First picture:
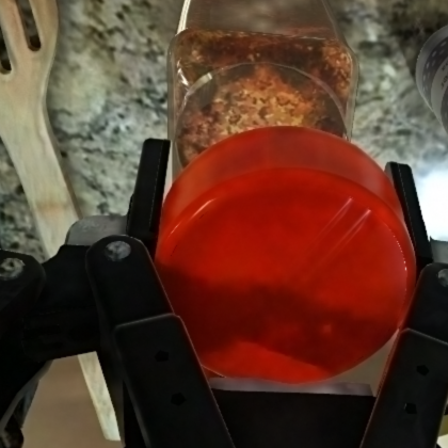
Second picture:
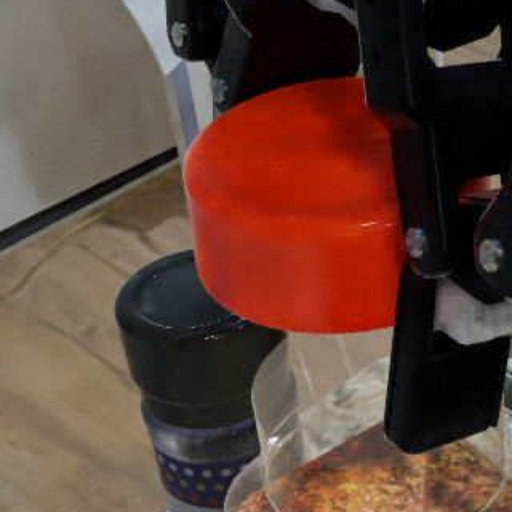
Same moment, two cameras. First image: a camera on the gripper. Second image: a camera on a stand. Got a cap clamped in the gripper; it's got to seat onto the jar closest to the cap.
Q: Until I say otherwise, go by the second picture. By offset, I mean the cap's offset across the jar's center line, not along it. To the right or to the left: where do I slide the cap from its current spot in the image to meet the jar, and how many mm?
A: To the right, 2.5 mm
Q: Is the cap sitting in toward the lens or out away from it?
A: out
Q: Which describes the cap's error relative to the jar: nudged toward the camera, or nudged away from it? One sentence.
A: It's nudged away from the camera.
